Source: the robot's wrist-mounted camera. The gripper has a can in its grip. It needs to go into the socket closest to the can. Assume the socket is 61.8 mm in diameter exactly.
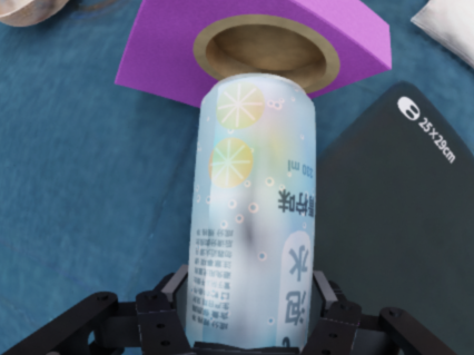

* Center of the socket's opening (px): (265, 62)
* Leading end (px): (258, 97)
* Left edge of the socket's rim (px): (205, 54)
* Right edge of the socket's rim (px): (325, 74)
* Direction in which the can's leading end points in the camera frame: [0.06, -1.00, 0.06]
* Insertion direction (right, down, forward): [0.16, -0.99, 0.03]
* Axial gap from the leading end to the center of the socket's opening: 19 mm
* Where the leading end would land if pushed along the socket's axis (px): (263, 66)
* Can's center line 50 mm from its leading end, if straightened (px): (242, 195)
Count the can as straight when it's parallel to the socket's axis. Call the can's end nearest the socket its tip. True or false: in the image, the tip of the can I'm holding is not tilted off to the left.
False
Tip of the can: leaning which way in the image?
Left
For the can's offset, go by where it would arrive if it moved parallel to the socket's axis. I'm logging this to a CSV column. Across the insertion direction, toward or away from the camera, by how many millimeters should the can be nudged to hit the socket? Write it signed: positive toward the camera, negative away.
5
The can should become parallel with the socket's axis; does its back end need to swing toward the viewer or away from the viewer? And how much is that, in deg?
Away, 2°
